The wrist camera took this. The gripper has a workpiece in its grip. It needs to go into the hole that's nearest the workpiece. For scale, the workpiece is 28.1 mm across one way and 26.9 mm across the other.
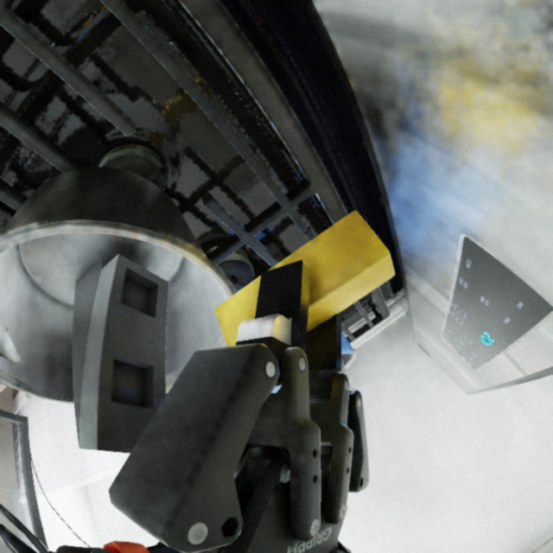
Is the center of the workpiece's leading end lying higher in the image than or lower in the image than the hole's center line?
higher

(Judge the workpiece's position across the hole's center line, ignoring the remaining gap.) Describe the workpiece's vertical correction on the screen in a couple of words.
Move it down

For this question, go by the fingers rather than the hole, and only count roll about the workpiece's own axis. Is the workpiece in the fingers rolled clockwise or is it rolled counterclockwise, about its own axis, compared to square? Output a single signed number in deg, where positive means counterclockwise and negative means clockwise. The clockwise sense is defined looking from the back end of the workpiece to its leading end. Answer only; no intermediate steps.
13

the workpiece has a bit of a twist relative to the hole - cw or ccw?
ccw

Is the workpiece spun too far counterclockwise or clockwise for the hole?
Counterclockwise

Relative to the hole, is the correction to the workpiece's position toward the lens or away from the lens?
Toward the lens

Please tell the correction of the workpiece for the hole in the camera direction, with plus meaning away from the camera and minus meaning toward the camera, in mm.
-13.2 mm

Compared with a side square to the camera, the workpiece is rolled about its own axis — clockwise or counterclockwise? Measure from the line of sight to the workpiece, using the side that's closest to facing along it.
clockwise

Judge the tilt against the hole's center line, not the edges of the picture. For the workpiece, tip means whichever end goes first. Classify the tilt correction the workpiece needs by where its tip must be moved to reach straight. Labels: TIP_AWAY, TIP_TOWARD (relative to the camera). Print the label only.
TIP_AWAY

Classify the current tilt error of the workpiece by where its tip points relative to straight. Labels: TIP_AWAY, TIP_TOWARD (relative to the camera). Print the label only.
TIP_TOWARD

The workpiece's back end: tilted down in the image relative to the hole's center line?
no
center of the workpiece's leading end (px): (237, 336)
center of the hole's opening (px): (133, 382)
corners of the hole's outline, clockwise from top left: (113, 353), (153, 365), (153, 409), (110, 401)
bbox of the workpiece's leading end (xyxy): [212, 308, 260, 361]
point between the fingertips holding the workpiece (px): (303, 286)
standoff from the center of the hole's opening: 82.3 mm
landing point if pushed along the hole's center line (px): (145, 371)
